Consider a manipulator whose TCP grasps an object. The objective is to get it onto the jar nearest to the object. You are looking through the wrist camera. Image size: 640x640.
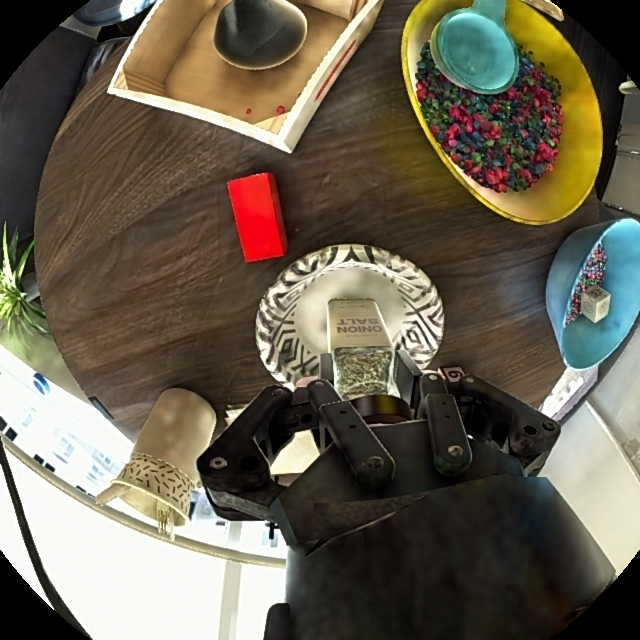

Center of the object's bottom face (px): [371, 420]
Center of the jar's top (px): [367, 404]
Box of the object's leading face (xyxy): [330, 393, 411, 440]
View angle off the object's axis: 56°
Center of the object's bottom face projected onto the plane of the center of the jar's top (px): [367, 401]
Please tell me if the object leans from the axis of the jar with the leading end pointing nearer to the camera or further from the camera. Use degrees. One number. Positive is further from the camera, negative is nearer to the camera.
-4
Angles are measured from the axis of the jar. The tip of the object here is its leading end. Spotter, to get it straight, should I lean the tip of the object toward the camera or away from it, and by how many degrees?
Away from the camera, 4°
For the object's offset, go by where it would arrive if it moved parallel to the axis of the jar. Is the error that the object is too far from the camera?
No
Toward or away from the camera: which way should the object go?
Away from the camera
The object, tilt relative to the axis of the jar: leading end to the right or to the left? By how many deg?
2° right
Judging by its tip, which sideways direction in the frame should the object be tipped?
Left
